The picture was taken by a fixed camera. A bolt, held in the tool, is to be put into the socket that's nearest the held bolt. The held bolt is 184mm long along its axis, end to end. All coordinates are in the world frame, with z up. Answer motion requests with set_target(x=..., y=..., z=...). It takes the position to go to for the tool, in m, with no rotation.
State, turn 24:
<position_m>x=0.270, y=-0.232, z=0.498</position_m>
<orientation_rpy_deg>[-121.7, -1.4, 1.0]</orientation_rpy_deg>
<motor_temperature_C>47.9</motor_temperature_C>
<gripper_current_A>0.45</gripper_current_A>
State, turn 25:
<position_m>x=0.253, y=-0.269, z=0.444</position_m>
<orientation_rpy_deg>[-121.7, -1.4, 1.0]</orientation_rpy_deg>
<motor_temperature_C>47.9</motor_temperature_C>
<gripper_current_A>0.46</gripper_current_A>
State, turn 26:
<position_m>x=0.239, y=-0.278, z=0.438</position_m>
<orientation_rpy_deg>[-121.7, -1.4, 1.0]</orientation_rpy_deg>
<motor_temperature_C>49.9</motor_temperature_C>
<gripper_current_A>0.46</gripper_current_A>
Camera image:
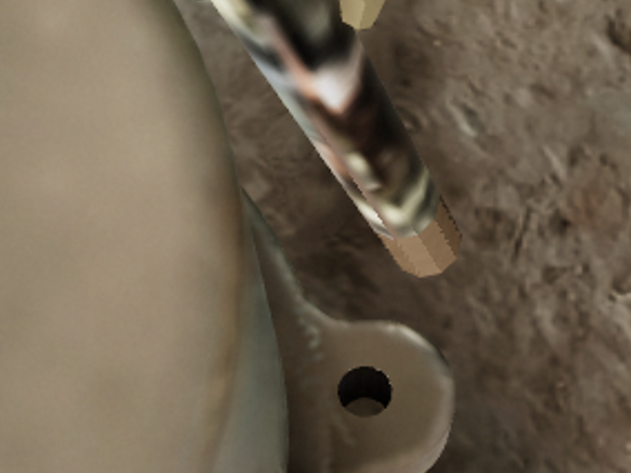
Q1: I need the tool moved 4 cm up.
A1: set_target(x=0.239, y=-0.278, z=0.478)
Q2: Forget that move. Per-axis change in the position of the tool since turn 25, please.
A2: x=-0.014, y=-0.009, z=-0.006
